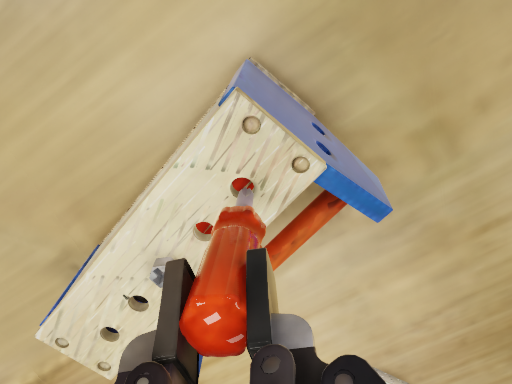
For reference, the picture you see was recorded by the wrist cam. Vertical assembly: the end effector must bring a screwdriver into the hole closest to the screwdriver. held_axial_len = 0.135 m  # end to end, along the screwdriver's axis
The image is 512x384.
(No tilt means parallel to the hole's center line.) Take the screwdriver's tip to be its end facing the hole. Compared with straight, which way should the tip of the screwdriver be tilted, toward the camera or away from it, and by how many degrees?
Toward the camera, 7°

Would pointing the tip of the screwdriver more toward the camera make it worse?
No

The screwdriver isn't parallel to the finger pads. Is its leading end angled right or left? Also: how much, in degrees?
0°

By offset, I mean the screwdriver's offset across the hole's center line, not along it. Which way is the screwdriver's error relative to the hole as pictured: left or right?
Right

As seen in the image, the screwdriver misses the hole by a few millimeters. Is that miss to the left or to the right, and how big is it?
To the right, 3.1 mm

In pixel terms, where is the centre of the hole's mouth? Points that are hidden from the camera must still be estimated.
(242, 188)

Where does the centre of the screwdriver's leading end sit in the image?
(247, 190)

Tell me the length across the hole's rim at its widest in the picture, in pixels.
24

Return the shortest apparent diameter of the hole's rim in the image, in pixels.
21

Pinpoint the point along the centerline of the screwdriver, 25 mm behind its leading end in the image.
(244, 205)

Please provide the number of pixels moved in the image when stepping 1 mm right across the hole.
1.6

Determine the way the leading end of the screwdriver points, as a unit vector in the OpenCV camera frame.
[0.04, -0.32, 0.94]

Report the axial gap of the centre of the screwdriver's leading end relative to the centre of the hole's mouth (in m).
0.0021

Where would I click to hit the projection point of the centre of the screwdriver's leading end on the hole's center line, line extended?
(241, 190)

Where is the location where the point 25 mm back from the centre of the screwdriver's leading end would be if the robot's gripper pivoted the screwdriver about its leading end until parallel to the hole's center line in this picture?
(243, 210)

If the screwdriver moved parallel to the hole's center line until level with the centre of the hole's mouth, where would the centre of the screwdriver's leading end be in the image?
(247, 189)
